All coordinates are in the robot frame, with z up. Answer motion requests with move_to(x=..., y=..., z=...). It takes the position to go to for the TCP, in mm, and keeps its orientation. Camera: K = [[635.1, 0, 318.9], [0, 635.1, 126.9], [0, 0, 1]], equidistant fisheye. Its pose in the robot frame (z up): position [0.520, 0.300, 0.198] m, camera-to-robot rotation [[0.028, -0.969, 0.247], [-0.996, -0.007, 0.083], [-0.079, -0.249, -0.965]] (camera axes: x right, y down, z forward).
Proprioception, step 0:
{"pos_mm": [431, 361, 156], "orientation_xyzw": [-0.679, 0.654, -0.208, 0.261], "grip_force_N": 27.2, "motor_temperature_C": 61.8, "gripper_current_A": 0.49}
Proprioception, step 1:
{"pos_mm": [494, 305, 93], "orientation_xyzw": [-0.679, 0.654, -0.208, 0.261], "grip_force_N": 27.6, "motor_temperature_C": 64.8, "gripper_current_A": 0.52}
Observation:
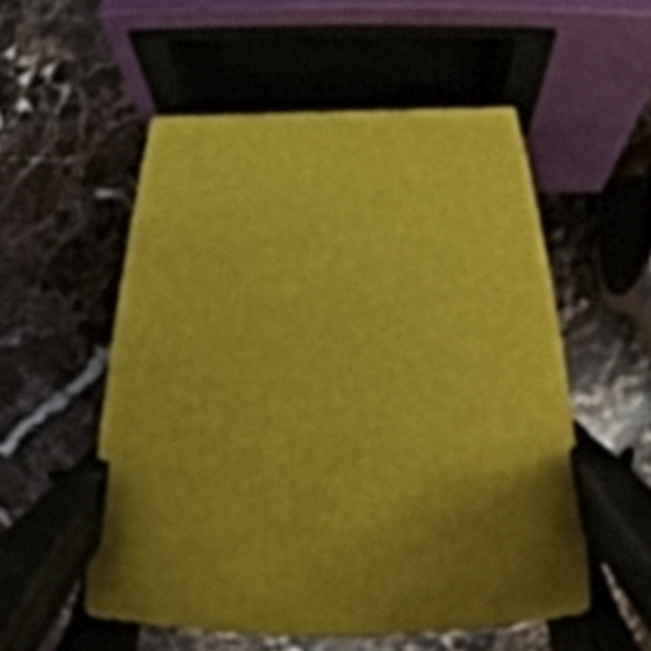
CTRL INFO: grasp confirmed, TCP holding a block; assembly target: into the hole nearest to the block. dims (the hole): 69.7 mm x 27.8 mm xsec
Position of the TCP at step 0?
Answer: [431, 361, 156]
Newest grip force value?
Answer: 27.6 N
